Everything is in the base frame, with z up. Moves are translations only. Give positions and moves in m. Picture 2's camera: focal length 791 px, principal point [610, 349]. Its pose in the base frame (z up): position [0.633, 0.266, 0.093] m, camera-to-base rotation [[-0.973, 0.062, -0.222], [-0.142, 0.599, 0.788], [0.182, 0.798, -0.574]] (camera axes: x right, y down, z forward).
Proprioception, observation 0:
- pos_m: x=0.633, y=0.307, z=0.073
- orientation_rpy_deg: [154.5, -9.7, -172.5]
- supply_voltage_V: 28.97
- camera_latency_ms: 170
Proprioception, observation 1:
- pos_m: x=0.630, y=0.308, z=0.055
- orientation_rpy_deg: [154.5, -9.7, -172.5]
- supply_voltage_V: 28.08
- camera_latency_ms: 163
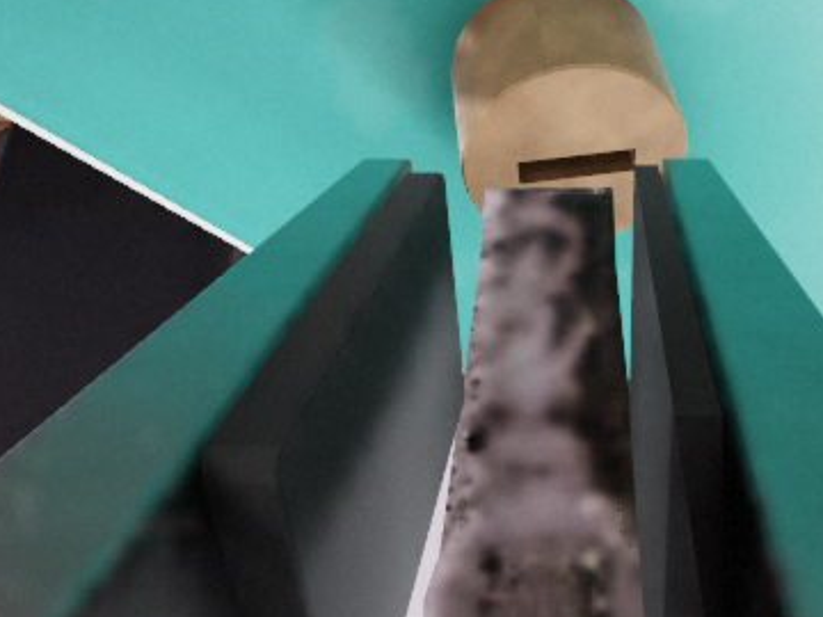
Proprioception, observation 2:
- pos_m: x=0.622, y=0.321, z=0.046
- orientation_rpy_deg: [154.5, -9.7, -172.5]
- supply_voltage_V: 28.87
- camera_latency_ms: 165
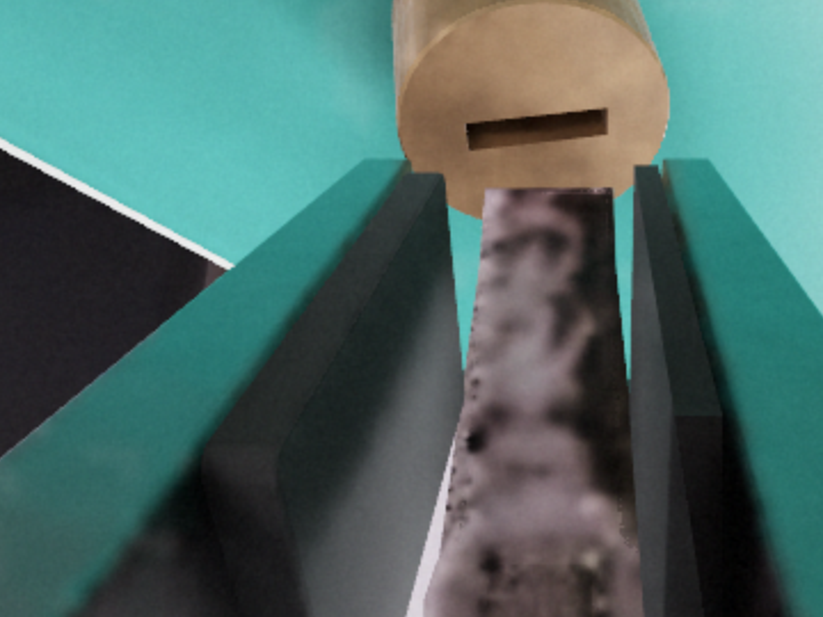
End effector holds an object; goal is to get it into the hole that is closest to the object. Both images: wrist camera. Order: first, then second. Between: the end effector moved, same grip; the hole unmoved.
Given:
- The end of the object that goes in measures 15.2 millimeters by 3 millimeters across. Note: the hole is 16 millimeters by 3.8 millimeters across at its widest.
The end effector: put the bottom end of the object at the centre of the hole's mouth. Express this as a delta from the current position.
x=0.001, y=-0.005, z=-0.005
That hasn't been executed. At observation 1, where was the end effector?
x=0.630, y=0.308, z=0.055
